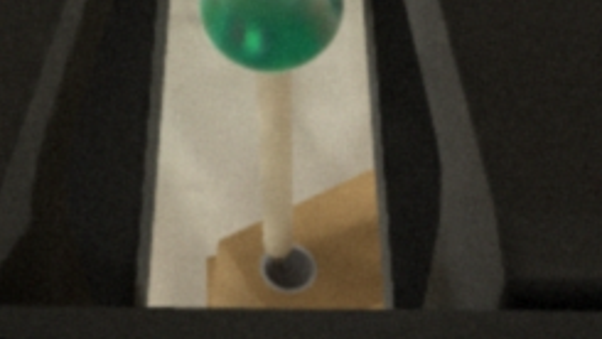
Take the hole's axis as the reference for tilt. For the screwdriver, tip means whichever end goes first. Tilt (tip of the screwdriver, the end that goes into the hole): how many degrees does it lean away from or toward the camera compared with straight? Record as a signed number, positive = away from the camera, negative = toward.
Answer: 11°
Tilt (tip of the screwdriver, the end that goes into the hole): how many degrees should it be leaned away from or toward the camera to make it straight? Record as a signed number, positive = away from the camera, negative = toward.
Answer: -11°
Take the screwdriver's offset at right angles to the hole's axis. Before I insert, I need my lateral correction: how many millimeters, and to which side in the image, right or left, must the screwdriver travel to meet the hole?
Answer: 1.8 mm, right
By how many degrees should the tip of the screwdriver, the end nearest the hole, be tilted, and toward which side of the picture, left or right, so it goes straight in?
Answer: 4° to the left
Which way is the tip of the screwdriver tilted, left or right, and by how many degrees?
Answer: Right, 4 degrees
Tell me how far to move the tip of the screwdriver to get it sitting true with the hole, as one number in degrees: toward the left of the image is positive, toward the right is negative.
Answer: 4°
